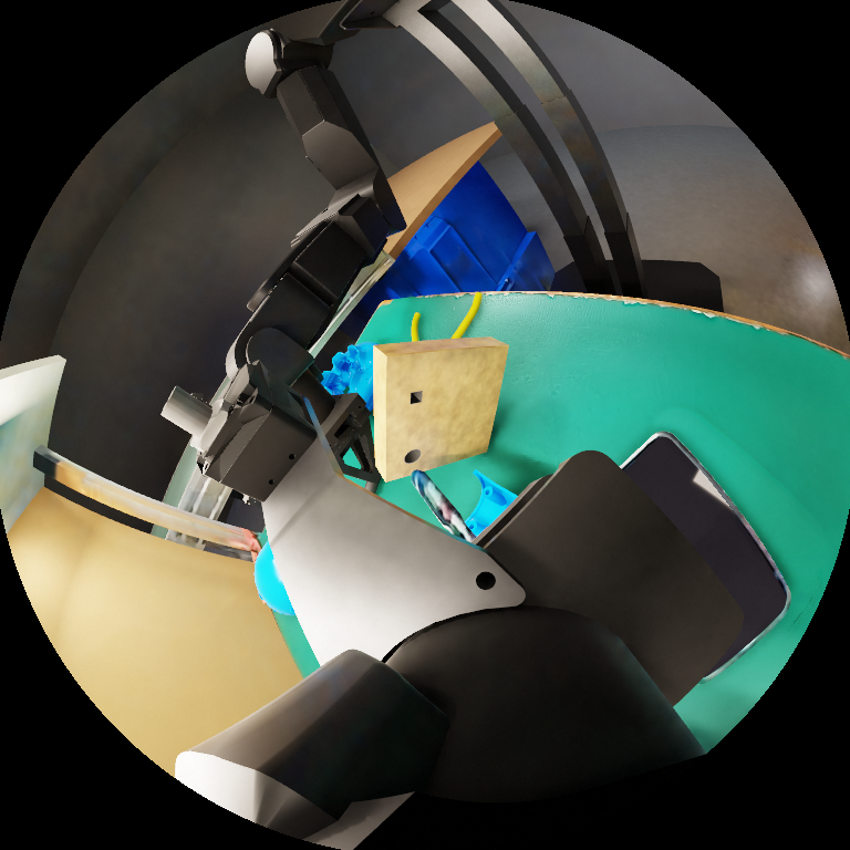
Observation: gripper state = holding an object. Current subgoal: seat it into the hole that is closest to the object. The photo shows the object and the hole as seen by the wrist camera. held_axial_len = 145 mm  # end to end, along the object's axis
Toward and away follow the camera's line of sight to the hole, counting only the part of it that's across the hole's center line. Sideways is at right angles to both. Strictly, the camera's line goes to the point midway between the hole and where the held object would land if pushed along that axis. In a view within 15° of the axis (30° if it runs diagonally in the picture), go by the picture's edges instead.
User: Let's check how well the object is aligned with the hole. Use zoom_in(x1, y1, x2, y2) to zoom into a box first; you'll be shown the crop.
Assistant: zoom_in(360, 410, 480, 530)
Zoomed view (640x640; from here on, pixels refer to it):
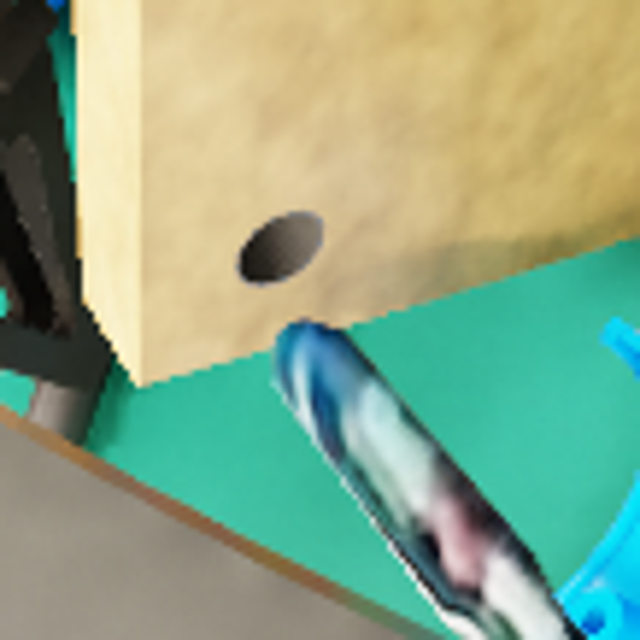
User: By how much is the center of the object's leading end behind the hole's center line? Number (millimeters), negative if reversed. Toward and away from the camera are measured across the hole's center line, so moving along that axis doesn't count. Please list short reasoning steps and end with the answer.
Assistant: Leading end at (291,334), hole at (280,249)
Gap along the axis ≈ 10.7 mm
Pushed straight in, it lands at (258,288)
Its miss has a component of 17.9 px away from the viewer
Scale that way ≈ 4.9 px/mm
Offset = 17.9 / 4.9 = 3.7 mm
Answer: 3.7
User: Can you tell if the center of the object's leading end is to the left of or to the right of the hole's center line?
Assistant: Left
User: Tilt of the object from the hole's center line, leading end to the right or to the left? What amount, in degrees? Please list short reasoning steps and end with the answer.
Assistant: Leading end at (291,334)
50 mm back along its center line: (489,585)
If it were straight, that would be at (484,591)
The difference has a component of 6.8 px to the right
At about 8.57 px/mm, that's 6.8 / 8.57 = 0.8 mm
Its back end leans asin(0.8 / 50) = 1° that way, so its leading end points to the left
Answer: 1° left
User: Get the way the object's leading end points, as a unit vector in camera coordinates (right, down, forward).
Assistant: [-0.48, -0.48, 0.73]
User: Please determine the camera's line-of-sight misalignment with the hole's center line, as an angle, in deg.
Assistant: 46
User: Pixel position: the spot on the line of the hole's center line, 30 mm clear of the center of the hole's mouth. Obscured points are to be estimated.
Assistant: (385,383)
